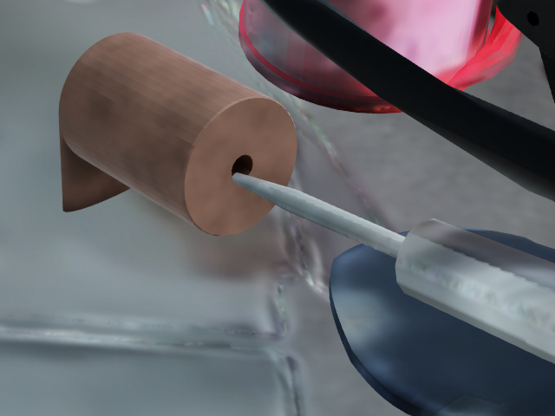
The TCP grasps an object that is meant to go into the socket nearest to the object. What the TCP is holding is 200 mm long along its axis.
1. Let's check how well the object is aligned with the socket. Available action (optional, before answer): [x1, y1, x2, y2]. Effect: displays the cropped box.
[180, 130, 310, 260]
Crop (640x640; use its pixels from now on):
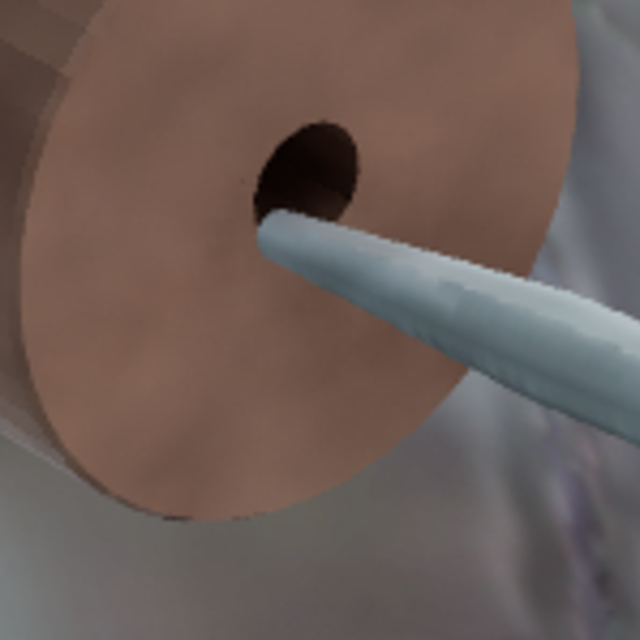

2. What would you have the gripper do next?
Tilt the object's rear end 4° toward the bottom of the picture and 5° away from the viewer, pivoting on its leading end. Shift the object 3 mm toward the top of the picture and 2 mm away from the viewer. Then guide it straight in.

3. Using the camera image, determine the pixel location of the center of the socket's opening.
(306, 185)

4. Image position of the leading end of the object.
(277, 234)

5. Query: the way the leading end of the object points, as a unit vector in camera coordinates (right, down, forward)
[-0.64, -0.28, 0.72]

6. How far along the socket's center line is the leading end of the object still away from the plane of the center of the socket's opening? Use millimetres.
2 mm

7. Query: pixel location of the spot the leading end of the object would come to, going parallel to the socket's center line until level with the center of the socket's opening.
(255, 222)
